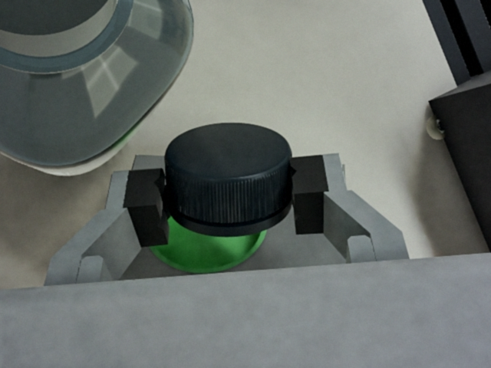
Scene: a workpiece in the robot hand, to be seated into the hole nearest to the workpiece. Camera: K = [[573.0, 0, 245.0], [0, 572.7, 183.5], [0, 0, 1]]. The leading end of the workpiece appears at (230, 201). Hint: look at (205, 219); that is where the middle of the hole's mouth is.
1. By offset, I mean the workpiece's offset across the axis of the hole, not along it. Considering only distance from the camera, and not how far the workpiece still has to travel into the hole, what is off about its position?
It is too close to the camera

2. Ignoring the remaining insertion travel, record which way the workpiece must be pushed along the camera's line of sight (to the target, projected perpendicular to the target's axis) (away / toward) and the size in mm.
Away, 16.4 mm

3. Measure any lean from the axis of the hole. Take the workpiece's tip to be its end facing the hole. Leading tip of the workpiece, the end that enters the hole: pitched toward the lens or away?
Toward the lens
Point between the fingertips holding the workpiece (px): (228, 174)
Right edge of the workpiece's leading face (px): (291, 197)
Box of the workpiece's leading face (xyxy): [168, 171, 292, 237]
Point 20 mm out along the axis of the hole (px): (202, 184)
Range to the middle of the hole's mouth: 21.5 cm
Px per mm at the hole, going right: 2.7
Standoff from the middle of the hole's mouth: 30.0 mm
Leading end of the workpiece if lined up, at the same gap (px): (200, 165)
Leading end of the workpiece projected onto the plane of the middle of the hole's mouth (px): (232, 254)
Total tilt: 18.8°
